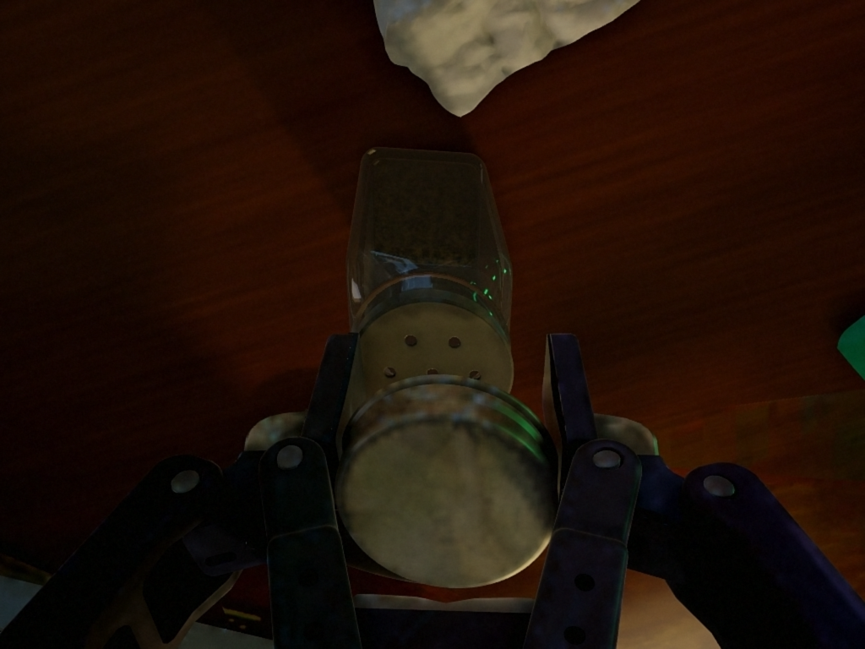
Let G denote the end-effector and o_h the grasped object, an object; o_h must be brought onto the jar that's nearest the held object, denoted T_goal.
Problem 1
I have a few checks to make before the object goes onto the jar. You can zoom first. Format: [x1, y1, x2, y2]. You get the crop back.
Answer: [260, 190, 650, 580]
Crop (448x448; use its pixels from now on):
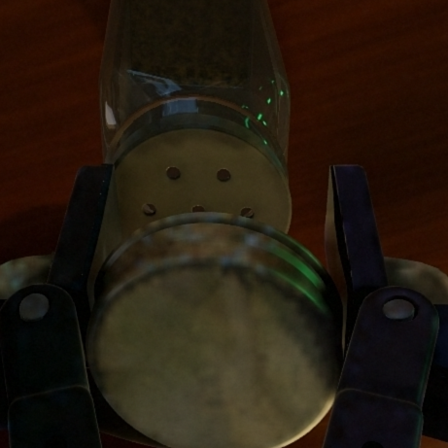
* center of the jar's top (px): (197, 212)
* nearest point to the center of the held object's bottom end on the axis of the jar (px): (207, 317)
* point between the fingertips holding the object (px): (221, 194)
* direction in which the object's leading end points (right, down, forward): [0.04, -0.49, 0.87]
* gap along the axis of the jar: 33.9 mm
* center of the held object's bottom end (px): (218, 319)
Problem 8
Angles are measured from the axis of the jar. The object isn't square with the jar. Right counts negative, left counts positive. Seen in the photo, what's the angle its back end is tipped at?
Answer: 5°
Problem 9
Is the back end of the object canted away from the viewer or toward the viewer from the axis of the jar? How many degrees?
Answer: 2° toward
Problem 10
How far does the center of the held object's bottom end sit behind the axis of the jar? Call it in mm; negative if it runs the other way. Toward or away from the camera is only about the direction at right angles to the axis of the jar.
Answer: 0.6
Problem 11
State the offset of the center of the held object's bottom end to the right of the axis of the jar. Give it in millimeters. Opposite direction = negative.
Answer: 2.0
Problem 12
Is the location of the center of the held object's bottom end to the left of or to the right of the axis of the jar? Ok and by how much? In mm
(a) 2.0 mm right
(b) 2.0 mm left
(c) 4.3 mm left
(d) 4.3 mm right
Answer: a
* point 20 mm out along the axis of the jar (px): (202, 270)
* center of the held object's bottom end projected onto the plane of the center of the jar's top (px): (206, 214)
